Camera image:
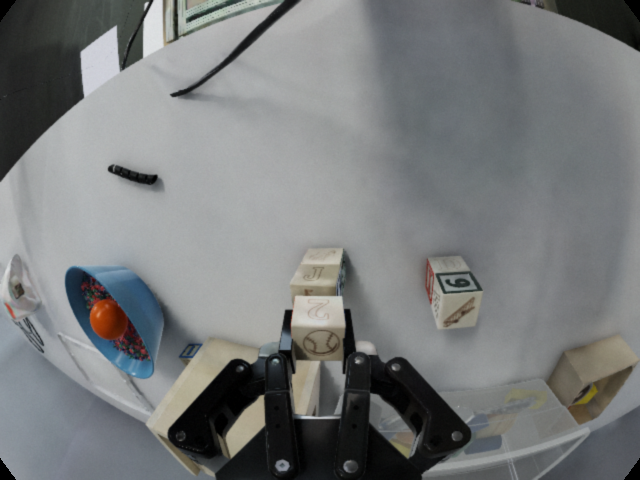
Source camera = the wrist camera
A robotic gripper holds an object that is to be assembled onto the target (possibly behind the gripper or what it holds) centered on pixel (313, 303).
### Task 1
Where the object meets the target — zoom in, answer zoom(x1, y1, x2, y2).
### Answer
zoom(280, 250, 390, 360)
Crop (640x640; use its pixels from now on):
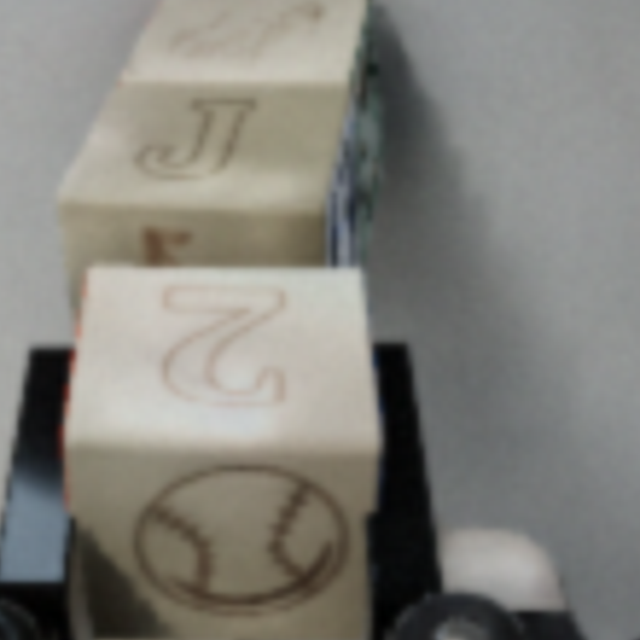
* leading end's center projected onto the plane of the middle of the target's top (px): (231, 345)
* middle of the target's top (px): (196, 311)
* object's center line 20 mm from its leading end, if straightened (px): (190, 482)
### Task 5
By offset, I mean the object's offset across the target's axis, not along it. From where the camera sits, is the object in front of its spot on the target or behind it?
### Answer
behind
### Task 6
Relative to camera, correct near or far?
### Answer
Near
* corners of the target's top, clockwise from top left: (51, 195), (325, 205), (335, 418), (82, 403)
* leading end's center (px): (224, 369)
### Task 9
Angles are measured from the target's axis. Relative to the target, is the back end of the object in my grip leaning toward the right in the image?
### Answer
Yes
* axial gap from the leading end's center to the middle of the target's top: 0.0047 m
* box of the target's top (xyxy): [51, 195, 335, 418]
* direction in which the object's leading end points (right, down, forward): [0.00, -0.38, 0.93]
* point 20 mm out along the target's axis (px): (159, 418)
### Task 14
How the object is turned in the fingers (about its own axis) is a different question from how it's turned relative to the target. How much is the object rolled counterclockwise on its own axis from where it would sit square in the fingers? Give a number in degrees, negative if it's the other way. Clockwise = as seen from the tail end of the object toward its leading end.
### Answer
-2
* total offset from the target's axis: 0.0060 m
